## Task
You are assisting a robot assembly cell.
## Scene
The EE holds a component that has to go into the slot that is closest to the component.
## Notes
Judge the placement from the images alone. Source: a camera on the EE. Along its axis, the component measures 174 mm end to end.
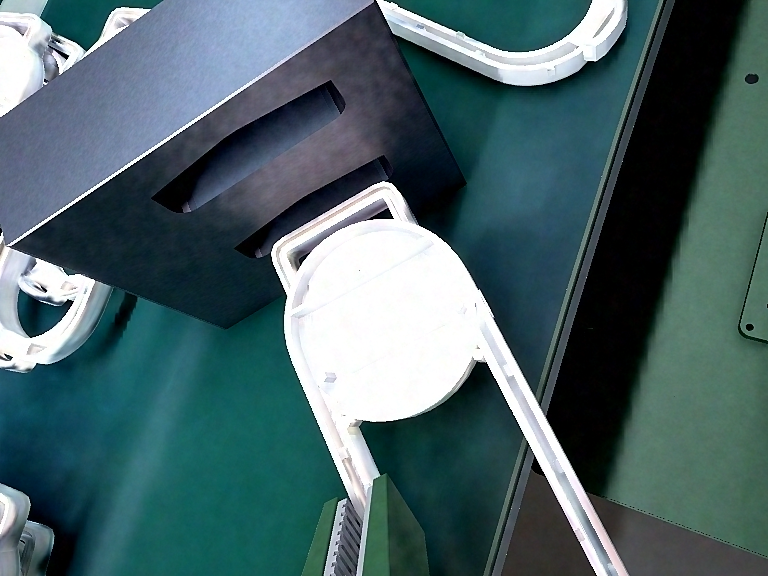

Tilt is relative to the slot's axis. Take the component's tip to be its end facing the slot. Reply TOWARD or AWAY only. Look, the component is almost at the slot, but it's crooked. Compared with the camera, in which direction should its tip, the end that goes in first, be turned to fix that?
AWAY
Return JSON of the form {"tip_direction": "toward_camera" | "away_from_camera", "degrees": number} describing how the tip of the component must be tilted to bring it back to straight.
{"tip_direction": "away_from_camera", "degrees": 8}
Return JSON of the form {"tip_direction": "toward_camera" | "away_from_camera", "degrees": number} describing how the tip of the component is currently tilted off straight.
{"tip_direction": "toward_camera", "degrees": 8}
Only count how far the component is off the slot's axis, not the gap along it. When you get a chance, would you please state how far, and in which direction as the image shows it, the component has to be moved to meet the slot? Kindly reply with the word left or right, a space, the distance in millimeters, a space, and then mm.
left 5 mm
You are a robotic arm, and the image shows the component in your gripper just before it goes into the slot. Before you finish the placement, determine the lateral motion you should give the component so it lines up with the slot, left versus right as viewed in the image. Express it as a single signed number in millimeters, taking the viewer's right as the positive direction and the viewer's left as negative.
-5 mm
